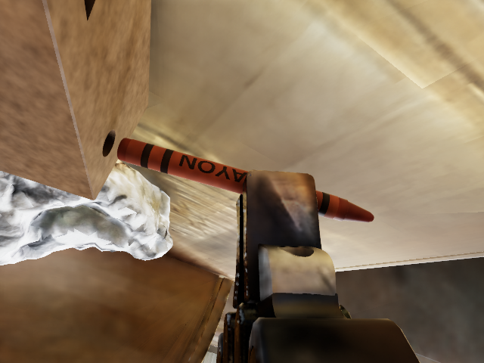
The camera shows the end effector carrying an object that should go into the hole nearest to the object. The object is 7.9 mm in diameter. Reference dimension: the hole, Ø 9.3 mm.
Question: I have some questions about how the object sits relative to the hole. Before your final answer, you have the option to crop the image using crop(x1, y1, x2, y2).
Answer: crop(80, 60, 220, 200)
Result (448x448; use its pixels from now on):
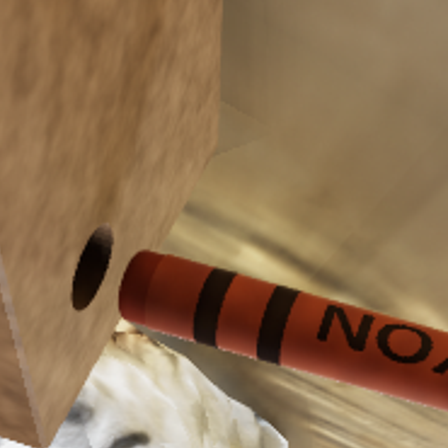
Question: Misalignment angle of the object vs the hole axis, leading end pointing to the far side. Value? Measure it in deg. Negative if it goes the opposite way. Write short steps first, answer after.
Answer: If it were straight, the object would be seen about 75° from end-on
It's seen about 71° from end-on
Its back end leans 75 - 71 = 4° to the near side, so its leading end points to the far side
Answer: +4
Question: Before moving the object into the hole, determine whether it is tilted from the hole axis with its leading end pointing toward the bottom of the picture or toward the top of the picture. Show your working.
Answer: Leading end at (131, 283)
30 mm back along its center line: (417, 363)
If it were straight, that would be at (413, 379)
The difference has a component of 16.3 px toward the top of the picture
At about 9.7 px/mm, that's 16.3 / 9.7 = 1.7 mm
Its back end leans asin(1.7 / 30) = 3° that way, so its leading end points toward the bottom of the picture
Answer: Down
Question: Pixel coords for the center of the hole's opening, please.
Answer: (92, 267)
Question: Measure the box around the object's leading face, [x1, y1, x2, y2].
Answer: [115, 248, 146, 319]
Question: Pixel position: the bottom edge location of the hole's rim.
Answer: (77, 311)
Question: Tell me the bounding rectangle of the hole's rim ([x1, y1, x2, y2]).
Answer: [71, 223, 112, 311]
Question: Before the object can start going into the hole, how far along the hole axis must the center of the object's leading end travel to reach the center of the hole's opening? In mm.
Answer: 4.1 mm
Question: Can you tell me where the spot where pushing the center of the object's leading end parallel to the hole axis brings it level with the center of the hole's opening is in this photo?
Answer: (91, 270)
